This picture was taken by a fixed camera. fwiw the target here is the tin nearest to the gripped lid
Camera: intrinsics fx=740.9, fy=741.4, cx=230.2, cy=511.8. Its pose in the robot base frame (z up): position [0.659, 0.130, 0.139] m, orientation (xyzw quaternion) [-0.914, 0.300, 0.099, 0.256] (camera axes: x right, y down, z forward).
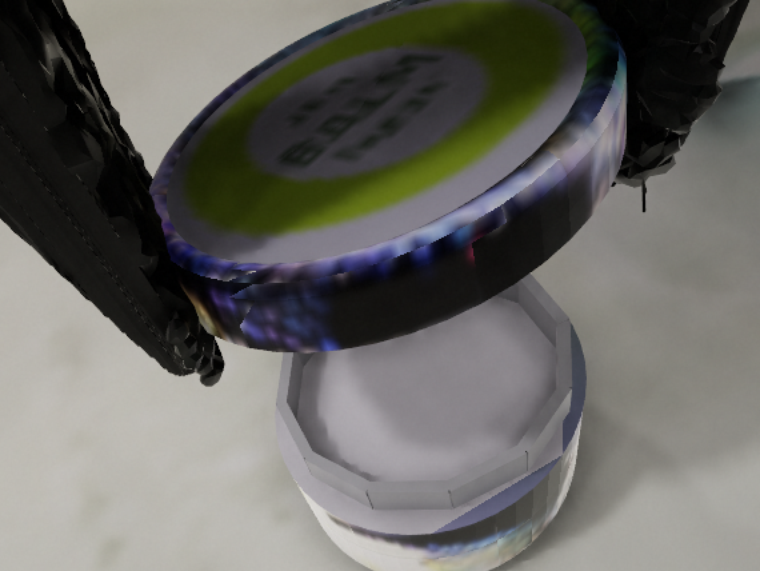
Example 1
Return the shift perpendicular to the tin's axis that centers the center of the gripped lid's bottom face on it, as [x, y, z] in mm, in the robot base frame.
[0.0, -0.3, 0.0]

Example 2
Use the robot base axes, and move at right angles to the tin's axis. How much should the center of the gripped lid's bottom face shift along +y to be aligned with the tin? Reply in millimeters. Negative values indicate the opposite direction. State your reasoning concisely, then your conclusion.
Move right ≈ 0.2 mm, along [0.88, -0.47, 0.00]
Move farther from the camera ≈ -0.3 mm, along [0.47, 0.88, 0.00]
y: 0.2 × -0.47 + -0.3 × 0.88 = -0.4 mm
Answer: -0.4

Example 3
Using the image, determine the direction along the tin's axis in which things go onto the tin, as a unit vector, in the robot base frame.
[0.00, 0.00, -1.00]

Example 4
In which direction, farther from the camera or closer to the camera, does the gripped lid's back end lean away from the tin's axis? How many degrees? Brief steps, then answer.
If it were straight, the gripped lid would be seen about 48° from end-on
It's seen about 59° from end-on
Its back end leans 59 - 48 = 11° farther from the camera, so its leading end points closer to the camera
Answer: Farther, 11°

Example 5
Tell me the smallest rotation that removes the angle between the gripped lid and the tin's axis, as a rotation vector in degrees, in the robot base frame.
[10, -4, 0]

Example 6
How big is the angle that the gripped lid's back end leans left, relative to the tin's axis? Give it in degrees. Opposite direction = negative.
2

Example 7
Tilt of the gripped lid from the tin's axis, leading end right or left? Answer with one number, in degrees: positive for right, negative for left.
2
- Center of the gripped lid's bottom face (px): (375, 186)
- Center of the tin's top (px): (415, 363)
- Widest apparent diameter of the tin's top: 301 px
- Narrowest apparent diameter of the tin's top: 236 px
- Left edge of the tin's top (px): (275, 399)
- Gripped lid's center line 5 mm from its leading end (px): (362, 134)

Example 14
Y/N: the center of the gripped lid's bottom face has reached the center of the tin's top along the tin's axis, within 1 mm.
No
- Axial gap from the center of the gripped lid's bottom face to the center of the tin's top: 27.4 mm
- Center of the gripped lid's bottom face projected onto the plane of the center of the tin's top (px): (413, 362)
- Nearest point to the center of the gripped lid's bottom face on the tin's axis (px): (378, 187)
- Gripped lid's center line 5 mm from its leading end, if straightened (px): (365, 140)
